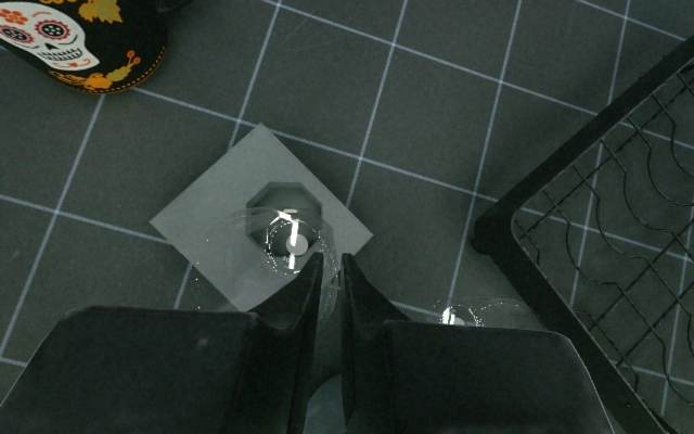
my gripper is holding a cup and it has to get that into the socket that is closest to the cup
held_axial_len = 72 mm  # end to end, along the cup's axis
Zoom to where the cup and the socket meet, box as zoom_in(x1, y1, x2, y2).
zoom_in(190, 120, 390, 320)
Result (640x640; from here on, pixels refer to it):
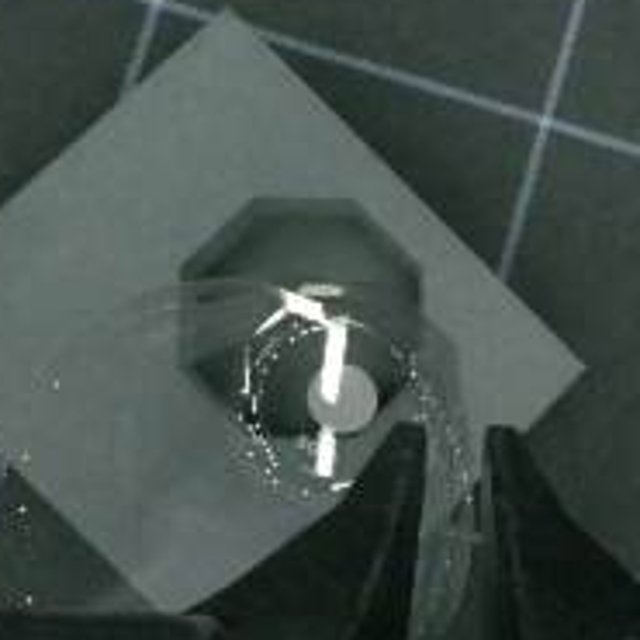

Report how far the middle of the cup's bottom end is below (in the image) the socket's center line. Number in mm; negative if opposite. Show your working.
Leading end at (350, 390), socket at (302, 317)
Gap along the axis ≈ 12.0 mm
Pushed straight in, it lands at (351, 391)
Its miss has a component of 74.1 px down in the image
Scale that way ≈ 4.73 px/mm
Offset = 74.1 / 4.73 = 15.7 mm
=> 15.7

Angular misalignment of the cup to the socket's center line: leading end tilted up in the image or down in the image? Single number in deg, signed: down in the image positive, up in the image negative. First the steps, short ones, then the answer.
Leading end at (350, 390)
50 mm back along its center line: (279, 468)
If it were straight, that would be at (342, 385)
The difference has a component of 82.7 px down in the image
At about 6.58 px/mm, that's 82.7 / 6.58 = 12.6 mm
Its top leans asin(12.6 / 50) = 15° that way, so its leading end points up in the image
=> -15

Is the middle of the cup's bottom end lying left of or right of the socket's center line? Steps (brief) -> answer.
Leading end at (350, 390), socket at (302, 317)
Gap along the axis ≈ 12.0 mm
Pushed straight in, it lands at (351, 391)
Its miss has a component of 49.8 px right
Scale that way ≈ 4.76 px/mm
Offset = 49.8 / 4.76 = 10.5 mm
=> Right

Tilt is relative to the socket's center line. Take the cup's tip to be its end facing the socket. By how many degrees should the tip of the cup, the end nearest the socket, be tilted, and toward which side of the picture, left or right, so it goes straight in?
11° to the left

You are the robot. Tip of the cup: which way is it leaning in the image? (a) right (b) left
a

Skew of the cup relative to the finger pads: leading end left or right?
Right

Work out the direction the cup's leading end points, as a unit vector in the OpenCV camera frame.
[0.07, -0.16, 0.98]
